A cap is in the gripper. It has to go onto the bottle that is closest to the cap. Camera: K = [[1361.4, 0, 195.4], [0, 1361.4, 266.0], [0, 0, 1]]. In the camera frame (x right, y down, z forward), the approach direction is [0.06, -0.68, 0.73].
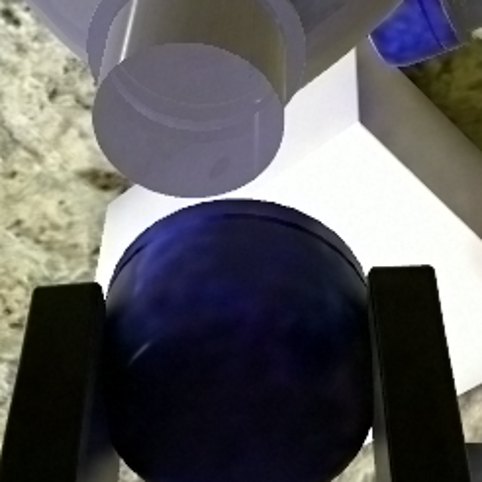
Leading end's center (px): (238, 310)
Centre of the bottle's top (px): (187, 124)
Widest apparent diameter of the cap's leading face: 265 px
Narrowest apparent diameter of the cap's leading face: 214 px
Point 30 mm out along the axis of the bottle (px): (172, 275)
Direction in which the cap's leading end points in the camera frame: [0.04, -0.56, 0.83]
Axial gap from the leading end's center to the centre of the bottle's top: 35.3 mm
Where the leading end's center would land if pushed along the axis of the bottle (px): (247, 127)
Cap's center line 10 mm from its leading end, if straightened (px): (235, 374)
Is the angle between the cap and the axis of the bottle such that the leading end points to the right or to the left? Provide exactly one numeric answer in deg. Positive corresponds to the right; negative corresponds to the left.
-1
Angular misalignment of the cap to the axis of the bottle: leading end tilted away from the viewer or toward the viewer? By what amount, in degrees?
9° away
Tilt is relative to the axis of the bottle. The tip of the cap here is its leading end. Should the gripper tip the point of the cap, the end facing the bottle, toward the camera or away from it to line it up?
Toward the camera
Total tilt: 9°
